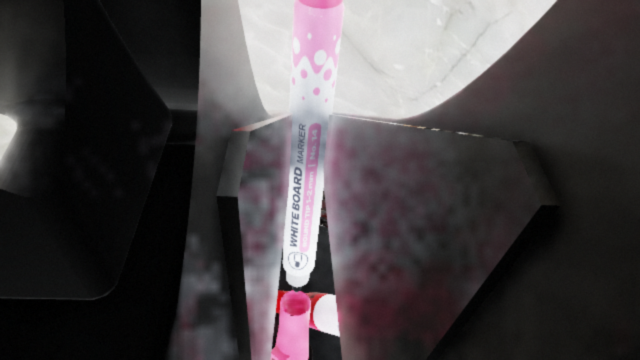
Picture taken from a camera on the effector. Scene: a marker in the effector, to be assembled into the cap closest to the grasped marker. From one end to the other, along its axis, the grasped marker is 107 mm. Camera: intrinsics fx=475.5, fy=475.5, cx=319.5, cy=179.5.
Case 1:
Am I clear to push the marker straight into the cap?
Yes. It's lined up and straight, so push it straight in.
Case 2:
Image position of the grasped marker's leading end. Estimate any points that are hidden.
(296, 291)
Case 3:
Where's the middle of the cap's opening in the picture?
(295, 302)
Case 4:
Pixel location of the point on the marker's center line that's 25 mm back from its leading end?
(300, 243)
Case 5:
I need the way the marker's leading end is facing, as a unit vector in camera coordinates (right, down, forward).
[-0.08, 0.73, 0.68]
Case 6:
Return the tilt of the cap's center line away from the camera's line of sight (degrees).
32
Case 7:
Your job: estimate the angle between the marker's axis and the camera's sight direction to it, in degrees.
34
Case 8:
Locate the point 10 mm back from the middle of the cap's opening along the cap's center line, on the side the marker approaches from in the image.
(297, 286)
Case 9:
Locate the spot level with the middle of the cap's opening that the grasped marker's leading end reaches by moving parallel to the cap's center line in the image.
(295, 302)
